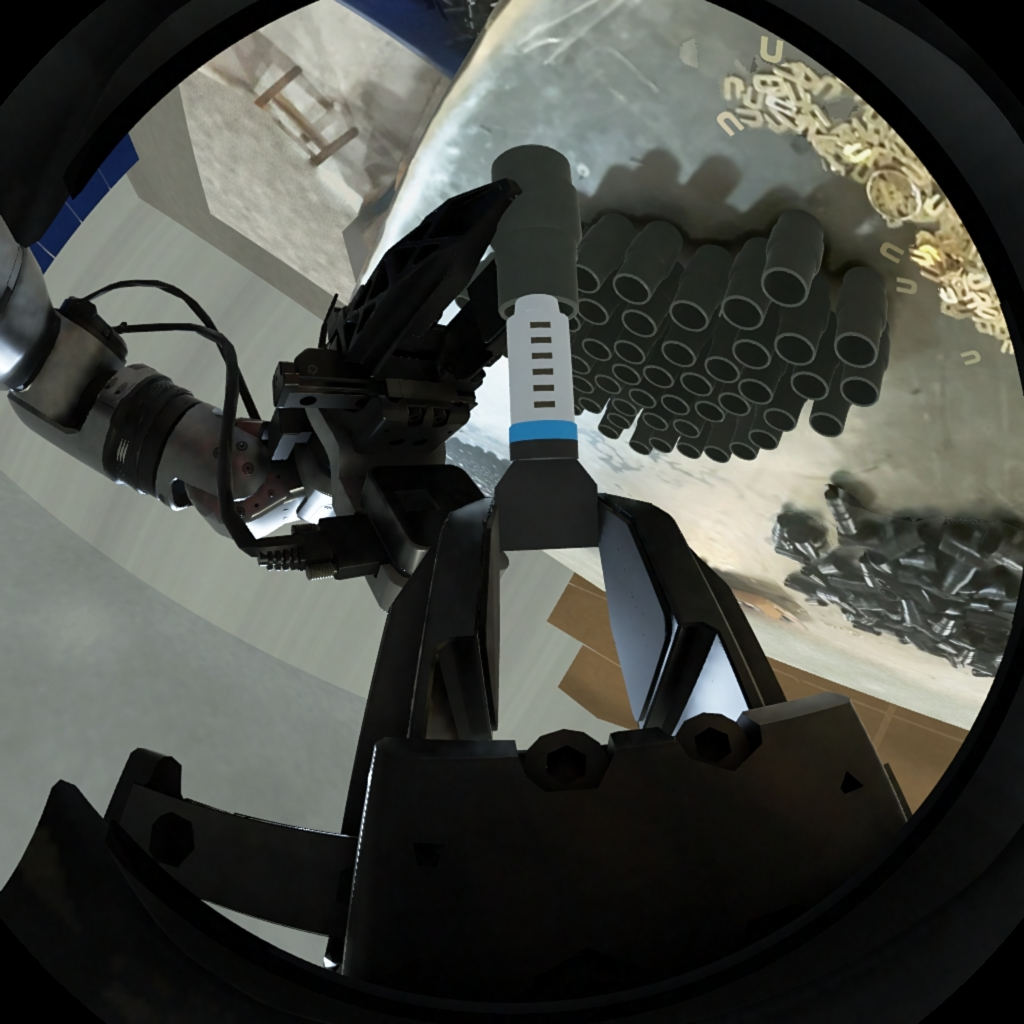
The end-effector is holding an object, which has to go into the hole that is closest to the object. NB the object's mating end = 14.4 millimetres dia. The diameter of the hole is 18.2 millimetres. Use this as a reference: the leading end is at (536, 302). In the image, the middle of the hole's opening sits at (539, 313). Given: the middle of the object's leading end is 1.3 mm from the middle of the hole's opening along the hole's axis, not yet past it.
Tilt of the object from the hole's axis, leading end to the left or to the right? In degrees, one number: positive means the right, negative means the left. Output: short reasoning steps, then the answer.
Leading end at (536, 302)
50 mm back along its center line: (546, 513)
If it were straight, that would be at (544, 513)
The difference has a component of 1.6 px to the right
At about 4.42 px/mm, that's 1.6 / 4.42 = 0.4 mm
Its back end leans asin(0.4 / 50) = 0° that way
Answer: 0
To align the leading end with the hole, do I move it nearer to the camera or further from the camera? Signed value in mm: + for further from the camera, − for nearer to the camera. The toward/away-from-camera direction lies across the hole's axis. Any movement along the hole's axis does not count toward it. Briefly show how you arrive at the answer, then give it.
Leading end at (536, 302), hole at (539, 313)
Gap along the axis ≈ 1.3 mm
Pushed straight in, it lands at (536, 297)
Its miss has a component of 15.9 px nearer to the camera
Scale that way ≈ 1.49 px/mm
Offset = 15.9 / 1.49 = 10.7 mm
Answer: 10.7
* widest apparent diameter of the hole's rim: 71 px
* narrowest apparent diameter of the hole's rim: 25 px
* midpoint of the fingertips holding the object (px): (545, 503)
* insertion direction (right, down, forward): [-0.03, -1.00, -0.06]
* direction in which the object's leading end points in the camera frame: [-0.04, -1.00, -0.05]
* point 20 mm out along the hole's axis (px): (542, 386)
